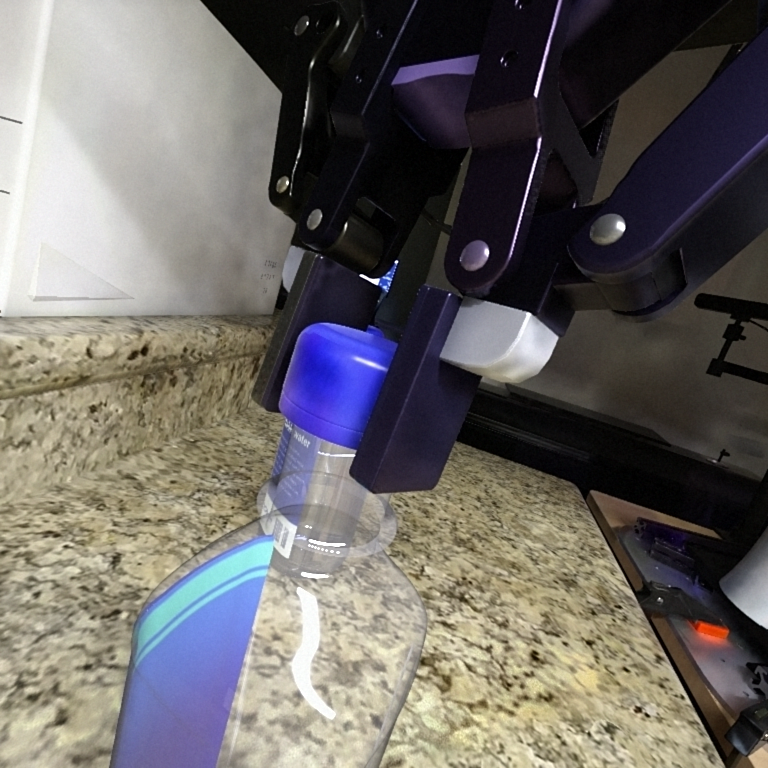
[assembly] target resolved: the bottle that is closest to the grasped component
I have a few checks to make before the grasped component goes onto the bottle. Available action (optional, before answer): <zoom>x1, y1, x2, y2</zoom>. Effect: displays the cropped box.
<zoom>180, 310, 510, 640</zoom>
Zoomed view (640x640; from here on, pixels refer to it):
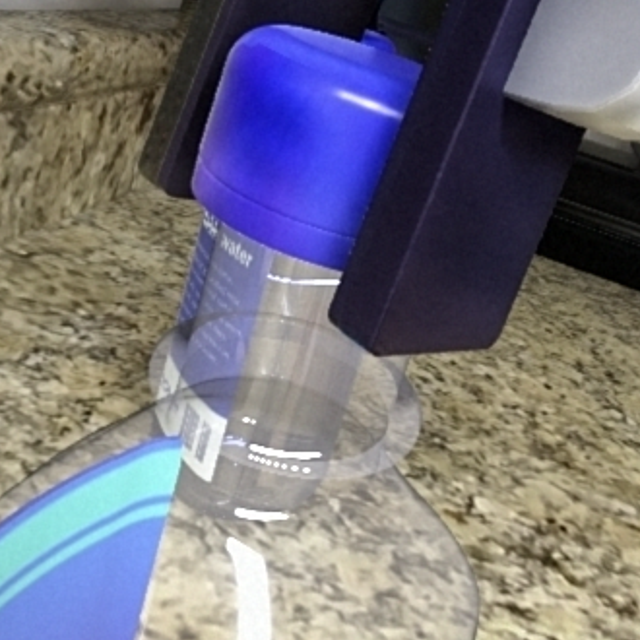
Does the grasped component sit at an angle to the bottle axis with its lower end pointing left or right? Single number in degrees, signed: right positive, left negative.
-1.9
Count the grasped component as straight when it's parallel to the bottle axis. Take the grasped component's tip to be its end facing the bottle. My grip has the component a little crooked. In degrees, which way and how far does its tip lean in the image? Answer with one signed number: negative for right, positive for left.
1.9°
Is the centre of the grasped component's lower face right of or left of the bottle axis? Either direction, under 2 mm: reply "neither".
neither
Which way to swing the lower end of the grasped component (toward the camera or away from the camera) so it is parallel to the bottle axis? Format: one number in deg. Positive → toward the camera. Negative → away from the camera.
-1.2
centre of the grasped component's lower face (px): [322, 219]
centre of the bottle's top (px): [294, 366]
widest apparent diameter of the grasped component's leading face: 269 px
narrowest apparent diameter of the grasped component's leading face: 84 px
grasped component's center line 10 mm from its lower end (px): [349, 138]
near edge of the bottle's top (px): [274, 439]
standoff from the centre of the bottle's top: 18.3 mm
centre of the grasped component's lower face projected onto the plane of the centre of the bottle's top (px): [283, 358]
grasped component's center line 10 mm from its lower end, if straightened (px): [346, 137]
